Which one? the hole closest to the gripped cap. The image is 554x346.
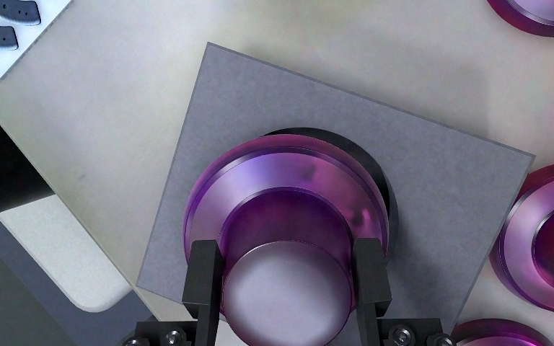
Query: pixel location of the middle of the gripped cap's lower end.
(285, 236)
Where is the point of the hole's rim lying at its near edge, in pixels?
(330, 131)
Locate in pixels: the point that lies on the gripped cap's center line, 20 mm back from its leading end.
(285, 259)
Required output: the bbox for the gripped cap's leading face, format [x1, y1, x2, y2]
[182, 134, 388, 327]
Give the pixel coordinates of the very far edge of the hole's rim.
(274, 305)
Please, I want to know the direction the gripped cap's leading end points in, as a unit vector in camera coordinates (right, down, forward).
[0.01, -0.24, 0.97]
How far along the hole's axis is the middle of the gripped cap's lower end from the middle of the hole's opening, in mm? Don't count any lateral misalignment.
18 mm
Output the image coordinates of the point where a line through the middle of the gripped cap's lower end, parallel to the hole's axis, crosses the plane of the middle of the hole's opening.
(289, 223)
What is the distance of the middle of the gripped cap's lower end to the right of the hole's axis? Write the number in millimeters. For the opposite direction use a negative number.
-4
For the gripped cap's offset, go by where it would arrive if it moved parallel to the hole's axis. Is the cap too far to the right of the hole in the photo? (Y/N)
N
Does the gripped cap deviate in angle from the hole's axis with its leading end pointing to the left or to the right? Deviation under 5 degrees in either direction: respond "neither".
Left
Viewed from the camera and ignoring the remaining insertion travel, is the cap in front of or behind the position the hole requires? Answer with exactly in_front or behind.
behind
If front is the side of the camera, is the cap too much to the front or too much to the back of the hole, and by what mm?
Too much to the back, 2 mm.
